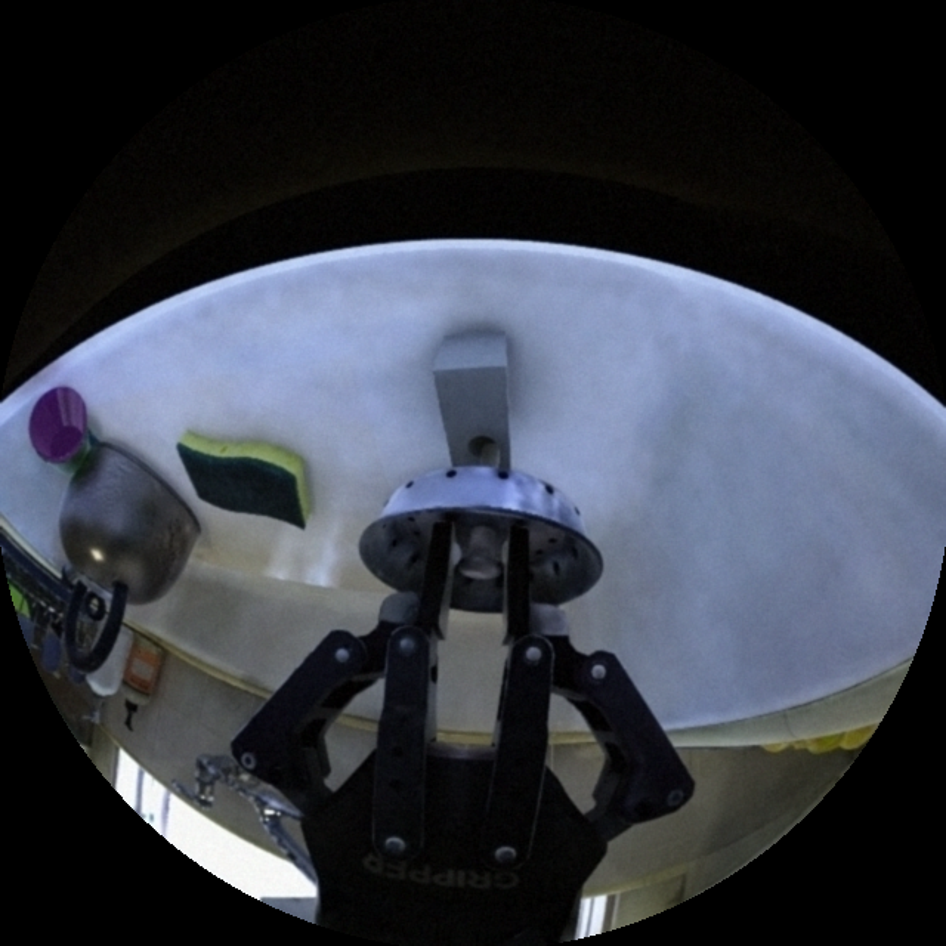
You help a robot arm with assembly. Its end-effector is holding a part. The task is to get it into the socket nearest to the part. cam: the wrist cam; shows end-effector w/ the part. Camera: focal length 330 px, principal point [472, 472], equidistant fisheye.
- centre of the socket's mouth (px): [482, 447]
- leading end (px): [491, 448]
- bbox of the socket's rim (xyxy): [467, 436, 497, 457]
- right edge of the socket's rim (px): [497, 448]
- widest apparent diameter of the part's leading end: 17 px
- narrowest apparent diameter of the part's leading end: 12 px
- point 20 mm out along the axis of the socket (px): [480, 480]
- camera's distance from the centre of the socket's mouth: 15.0 cm
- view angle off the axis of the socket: 42.9°
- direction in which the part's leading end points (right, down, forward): [0.10, -0.75, 0.66]
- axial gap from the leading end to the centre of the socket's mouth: 2.3 mm
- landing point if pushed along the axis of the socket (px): [491, 444]

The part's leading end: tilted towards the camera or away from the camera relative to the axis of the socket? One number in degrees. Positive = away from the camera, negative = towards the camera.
-1.3

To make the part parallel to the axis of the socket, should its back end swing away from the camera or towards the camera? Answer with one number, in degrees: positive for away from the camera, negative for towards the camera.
-1.3

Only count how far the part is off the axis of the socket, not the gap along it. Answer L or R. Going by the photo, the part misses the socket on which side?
R

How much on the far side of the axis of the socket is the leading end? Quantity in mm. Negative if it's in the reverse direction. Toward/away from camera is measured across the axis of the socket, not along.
-2.0
